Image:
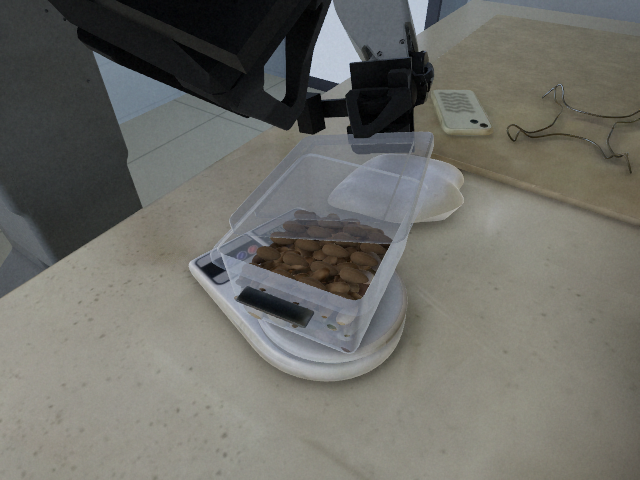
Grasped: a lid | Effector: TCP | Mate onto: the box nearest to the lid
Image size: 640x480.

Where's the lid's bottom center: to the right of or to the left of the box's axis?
Right

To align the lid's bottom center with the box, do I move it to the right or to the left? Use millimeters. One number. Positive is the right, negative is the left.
-12

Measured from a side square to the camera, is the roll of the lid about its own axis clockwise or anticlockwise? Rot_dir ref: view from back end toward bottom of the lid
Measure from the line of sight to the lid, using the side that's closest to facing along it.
Clockwise

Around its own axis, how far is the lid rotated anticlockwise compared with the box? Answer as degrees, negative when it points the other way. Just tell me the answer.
7

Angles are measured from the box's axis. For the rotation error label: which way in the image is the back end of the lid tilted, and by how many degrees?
Left, 9°

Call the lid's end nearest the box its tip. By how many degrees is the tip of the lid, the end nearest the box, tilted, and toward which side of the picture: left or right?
9° to the right

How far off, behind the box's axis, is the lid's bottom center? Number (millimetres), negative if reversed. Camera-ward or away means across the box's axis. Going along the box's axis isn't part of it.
10

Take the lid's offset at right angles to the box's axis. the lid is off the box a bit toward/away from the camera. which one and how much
away, 10 mm

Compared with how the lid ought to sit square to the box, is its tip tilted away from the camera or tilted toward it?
Toward it

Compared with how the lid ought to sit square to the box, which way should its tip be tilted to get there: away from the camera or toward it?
Away from the camera

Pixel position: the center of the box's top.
(328, 213)

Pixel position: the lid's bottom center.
(343, 182)

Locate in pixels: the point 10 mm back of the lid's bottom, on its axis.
(341, 171)

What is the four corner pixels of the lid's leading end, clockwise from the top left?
(306, 144), (435, 141), (404, 245), (226, 234)

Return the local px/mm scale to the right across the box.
1.2

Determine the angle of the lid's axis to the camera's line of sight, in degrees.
64°

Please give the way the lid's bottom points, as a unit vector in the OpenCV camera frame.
[0.16, 0.82, 0.54]

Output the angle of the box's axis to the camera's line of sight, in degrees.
51°

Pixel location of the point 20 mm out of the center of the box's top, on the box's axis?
(328, 193)

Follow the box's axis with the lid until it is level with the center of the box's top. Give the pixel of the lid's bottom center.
(342, 205)

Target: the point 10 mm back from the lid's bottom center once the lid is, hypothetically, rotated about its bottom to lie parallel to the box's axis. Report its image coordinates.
(343, 172)

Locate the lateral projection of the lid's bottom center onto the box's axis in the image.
(328, 189)
